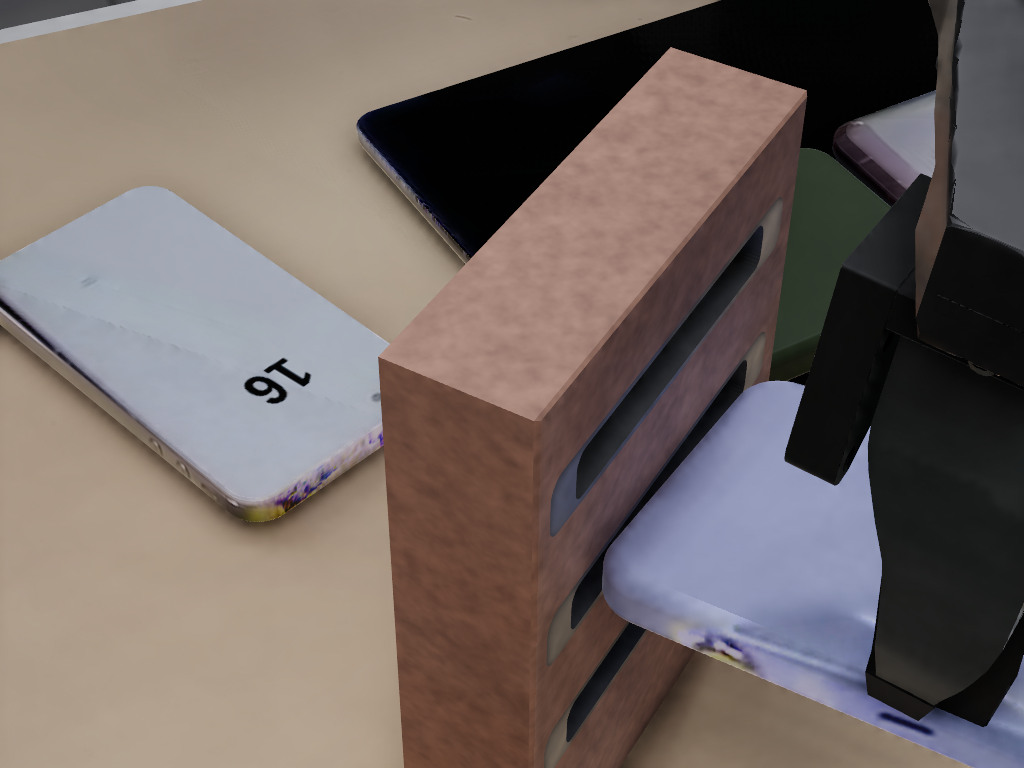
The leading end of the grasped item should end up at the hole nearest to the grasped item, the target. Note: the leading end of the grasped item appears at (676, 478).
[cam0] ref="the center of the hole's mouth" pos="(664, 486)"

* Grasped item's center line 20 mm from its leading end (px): (780, 518)
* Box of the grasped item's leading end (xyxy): [594, 382, 747, 585]
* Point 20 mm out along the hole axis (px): (768, 529)
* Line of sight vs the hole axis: 74°
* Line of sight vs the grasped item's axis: 71°
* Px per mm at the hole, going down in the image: 5.7
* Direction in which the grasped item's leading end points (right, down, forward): [-0.85, -0.32, 0.41]
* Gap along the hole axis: 0.18 cm
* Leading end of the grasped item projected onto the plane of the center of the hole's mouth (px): (666, 474)
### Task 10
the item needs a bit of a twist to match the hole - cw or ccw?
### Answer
ccw
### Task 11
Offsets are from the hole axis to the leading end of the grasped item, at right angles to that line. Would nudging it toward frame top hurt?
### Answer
Yes
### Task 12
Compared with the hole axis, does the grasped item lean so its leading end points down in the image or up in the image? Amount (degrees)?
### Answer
1° down
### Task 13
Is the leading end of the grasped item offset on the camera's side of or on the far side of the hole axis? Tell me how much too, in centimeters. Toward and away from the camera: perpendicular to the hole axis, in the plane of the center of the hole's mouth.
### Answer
0.15 cm to the camera's side
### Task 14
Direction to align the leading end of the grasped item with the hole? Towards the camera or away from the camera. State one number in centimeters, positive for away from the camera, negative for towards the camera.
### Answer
0.15
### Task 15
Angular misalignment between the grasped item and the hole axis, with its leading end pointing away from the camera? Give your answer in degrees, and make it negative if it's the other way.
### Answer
3
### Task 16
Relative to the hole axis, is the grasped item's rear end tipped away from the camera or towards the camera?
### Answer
Towards
